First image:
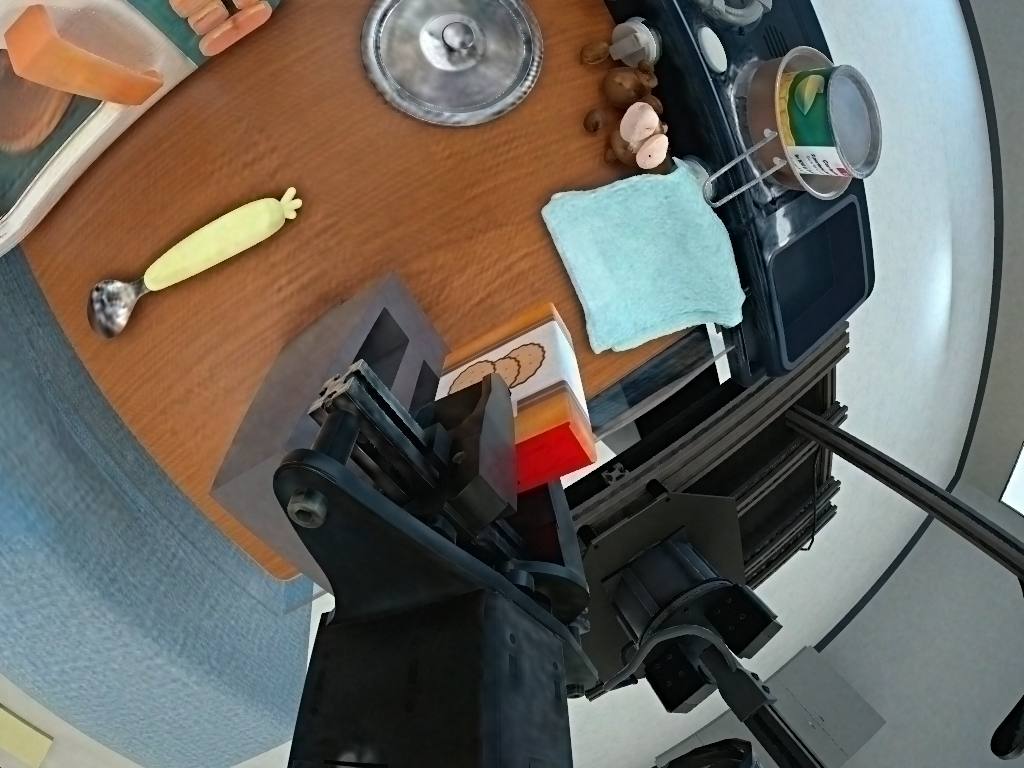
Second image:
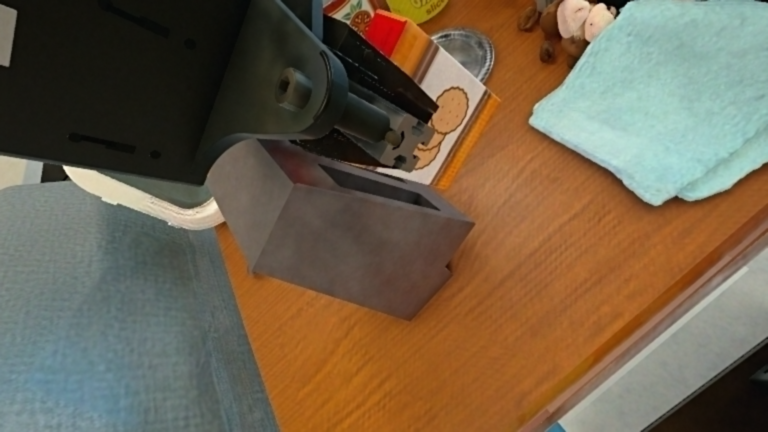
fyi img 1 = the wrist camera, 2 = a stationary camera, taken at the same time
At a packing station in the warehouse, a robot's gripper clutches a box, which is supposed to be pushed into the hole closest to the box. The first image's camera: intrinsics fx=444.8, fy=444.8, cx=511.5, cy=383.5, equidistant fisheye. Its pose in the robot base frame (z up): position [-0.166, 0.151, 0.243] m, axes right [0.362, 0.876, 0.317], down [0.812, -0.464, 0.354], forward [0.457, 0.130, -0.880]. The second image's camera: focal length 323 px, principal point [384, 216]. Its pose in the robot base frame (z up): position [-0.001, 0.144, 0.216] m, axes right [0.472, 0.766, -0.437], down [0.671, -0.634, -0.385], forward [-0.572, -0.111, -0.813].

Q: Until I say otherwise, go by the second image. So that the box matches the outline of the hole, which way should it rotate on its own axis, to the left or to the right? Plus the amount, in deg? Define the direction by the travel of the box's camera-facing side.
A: 0°

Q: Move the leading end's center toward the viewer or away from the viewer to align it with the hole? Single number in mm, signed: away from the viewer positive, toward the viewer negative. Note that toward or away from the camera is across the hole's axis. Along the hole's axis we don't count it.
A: 4.7

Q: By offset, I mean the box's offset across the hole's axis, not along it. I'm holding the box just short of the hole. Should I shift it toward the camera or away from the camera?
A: I should shift it away from the camera.

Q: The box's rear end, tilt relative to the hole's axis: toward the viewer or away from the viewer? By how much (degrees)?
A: Toward, 1°
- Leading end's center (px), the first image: [445, 425]
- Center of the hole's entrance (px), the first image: [423, 426]
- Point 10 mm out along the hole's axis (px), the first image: [446, 415]
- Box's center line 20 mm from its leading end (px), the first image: [494, 402]
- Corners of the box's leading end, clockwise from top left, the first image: [444, 355], [467, 385], [447, 521], [411, 487]
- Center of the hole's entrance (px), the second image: [388, 190]
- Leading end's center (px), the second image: [392, 169]
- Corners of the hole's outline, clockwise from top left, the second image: [316, 163], [420, 193], [441, 211], [339, 186]
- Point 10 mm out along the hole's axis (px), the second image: [399, 172]
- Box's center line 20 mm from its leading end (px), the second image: [414, 127]
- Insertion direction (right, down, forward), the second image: [-0.50, 0.81, 0.30]
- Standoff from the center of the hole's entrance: 10.0 mm
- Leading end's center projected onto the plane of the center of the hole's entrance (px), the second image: [380, 189]
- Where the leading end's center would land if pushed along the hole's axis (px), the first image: [422, 437]
